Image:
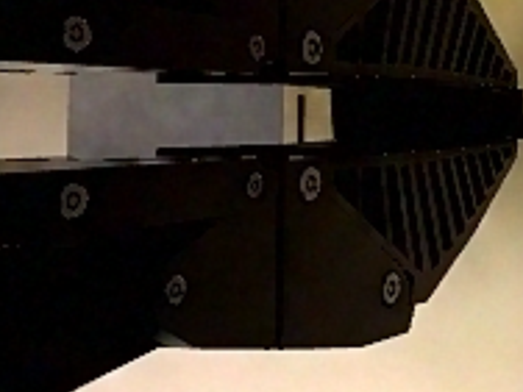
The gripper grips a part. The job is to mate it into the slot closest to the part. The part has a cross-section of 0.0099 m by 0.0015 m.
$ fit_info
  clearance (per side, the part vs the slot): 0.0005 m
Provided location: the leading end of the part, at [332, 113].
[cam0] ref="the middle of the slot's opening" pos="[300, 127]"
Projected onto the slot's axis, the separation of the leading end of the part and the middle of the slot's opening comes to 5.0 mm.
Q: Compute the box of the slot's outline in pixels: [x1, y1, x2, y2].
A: [297, 99, 304, 155]
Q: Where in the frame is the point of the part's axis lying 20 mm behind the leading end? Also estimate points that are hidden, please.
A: [434, 113]
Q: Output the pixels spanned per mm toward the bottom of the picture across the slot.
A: 5.1
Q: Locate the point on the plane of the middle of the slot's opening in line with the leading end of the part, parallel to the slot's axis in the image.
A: [306, 114]
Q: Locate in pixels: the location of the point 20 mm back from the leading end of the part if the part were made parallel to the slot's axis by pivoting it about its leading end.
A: [434, 111]
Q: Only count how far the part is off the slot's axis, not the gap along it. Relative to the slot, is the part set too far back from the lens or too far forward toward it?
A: Too far back from the lens, 2.4 mm.
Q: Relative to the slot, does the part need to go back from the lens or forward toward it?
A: Forward toward the lens, 2.4 mm.
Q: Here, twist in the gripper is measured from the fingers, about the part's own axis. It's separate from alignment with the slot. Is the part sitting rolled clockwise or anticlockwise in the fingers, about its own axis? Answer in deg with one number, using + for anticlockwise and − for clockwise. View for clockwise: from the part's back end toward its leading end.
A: +9
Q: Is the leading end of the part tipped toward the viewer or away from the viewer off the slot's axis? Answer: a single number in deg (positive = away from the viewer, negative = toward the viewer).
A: +1
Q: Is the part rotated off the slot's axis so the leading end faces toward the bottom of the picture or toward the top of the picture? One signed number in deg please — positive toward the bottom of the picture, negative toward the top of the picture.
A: -1
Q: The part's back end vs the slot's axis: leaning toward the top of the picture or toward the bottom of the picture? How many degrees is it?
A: 1° down
